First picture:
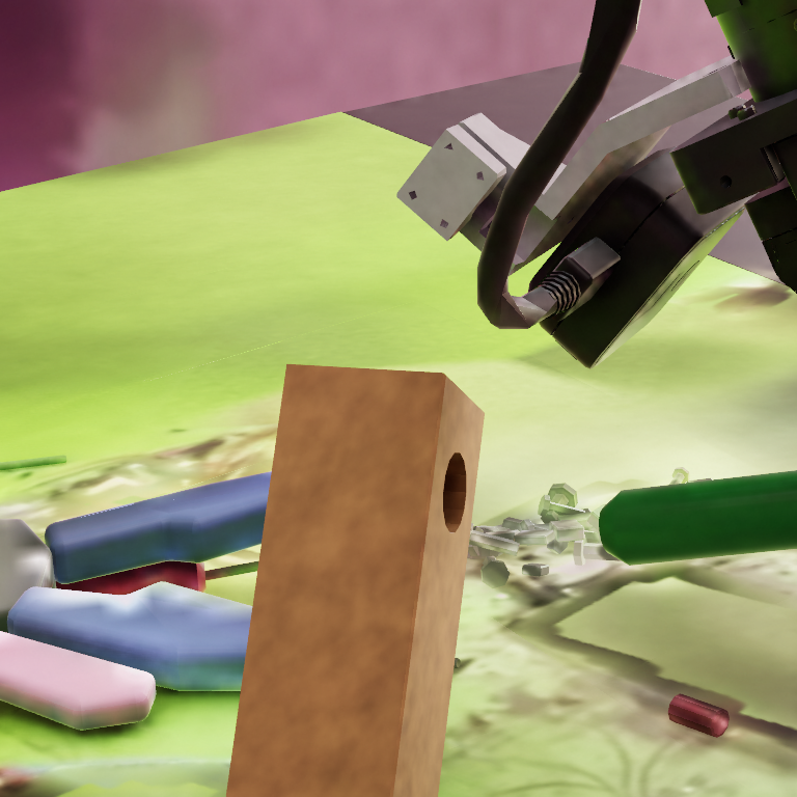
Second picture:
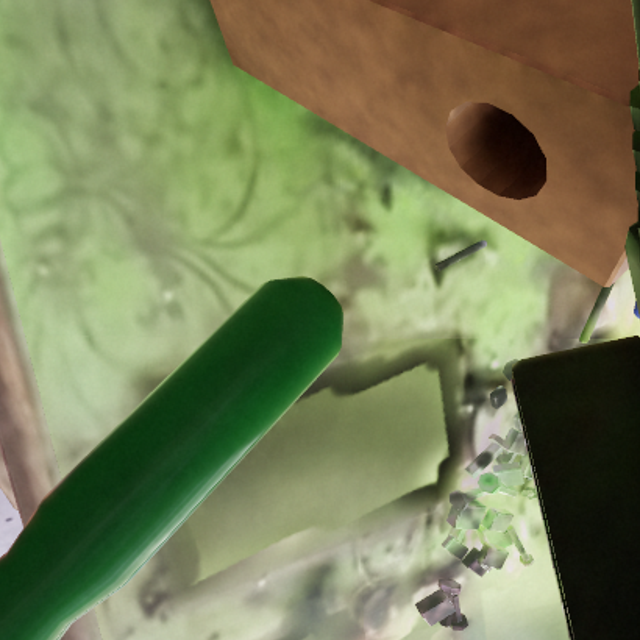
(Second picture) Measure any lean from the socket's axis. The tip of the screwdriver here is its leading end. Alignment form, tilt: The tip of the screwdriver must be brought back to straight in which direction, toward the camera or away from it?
The tip must be brought back 13° toward the camera.

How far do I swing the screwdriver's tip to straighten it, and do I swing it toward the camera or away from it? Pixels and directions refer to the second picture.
13°, toward the camera

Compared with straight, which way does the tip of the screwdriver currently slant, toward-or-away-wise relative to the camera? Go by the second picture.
Away from the camera

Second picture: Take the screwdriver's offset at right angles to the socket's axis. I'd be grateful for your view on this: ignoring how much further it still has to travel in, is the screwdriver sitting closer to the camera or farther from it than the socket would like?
farther
